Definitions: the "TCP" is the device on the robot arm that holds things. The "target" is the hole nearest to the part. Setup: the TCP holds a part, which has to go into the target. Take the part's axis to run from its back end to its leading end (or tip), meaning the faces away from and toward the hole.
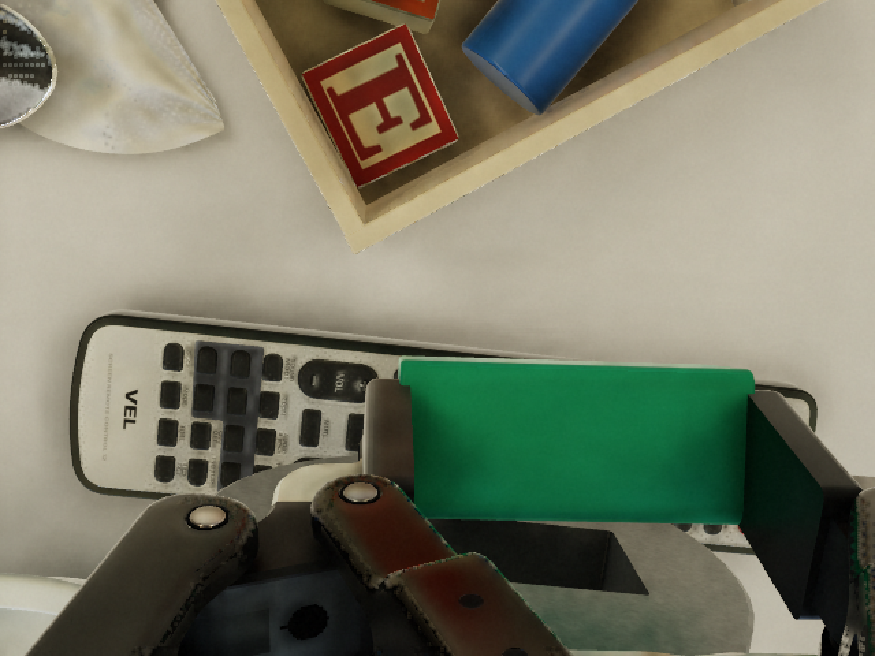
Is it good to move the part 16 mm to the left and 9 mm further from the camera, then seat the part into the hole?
No. Swing the part's back end 7° to the right and 10° nearer to the camera, pivoting on its leading end. Then make that move, and slide it straight in.
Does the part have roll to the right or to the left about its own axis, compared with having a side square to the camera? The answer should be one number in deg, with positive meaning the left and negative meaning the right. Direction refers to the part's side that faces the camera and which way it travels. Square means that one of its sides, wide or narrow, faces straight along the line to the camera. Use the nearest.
-11
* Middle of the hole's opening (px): (469, 544)
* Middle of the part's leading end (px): (561, 510)
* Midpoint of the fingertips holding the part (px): (565, 421)
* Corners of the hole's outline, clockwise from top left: (310, 500), (612, 530), (650, 595), (297, 561)
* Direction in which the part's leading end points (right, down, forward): [-0.03, 1.00, 0.00]
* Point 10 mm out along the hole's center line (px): (476, 496)
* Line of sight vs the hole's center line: 67°
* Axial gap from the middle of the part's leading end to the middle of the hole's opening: 13 mm
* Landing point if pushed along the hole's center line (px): (550, 578)
